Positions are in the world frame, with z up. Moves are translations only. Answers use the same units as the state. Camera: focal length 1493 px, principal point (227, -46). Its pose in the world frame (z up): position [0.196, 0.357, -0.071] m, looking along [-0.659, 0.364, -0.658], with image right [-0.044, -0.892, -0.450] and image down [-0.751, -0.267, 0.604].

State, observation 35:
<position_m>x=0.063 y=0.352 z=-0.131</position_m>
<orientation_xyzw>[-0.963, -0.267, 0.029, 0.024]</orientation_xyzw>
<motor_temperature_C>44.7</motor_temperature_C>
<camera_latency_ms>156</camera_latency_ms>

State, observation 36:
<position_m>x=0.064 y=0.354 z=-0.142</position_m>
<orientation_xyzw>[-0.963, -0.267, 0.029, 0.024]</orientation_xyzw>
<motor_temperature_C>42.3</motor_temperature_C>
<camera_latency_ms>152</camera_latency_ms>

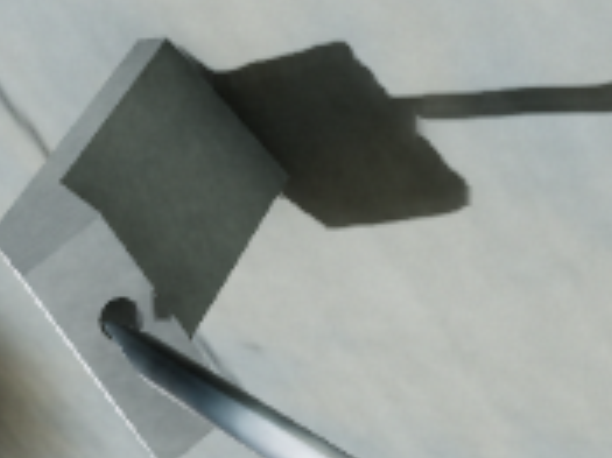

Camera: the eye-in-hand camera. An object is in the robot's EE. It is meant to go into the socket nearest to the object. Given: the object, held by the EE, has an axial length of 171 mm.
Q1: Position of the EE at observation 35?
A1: x=0.063 y=0.352 z=-0.131

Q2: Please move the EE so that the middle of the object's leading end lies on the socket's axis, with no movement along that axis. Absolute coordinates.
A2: x=0.065 y=0.353 z=-0.144

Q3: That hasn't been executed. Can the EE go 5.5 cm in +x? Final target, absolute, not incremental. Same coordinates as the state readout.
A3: x=0.119 y=0.354 z=-0.142
